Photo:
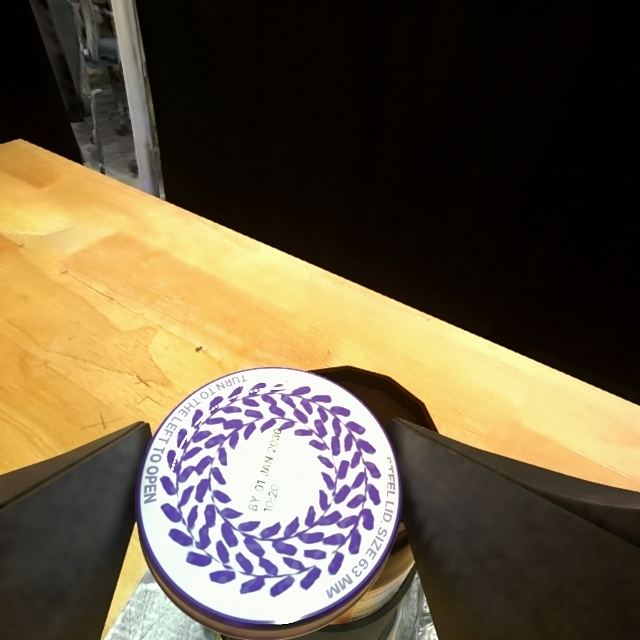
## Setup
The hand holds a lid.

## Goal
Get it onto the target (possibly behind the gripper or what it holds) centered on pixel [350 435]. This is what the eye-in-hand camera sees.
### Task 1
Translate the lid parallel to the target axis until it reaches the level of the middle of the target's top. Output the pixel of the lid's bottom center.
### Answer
[272, 505]
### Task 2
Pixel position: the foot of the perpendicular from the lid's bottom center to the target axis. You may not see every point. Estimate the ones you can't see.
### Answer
[355, 414]
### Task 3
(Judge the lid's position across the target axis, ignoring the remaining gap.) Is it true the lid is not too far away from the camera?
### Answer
Yes
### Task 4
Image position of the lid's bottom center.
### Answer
[272, 485]
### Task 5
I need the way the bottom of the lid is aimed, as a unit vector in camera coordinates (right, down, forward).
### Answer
[-0.12, 0.68, 0.72]
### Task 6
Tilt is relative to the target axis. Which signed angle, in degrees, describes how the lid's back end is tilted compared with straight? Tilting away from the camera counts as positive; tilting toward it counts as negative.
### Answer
-3.5°
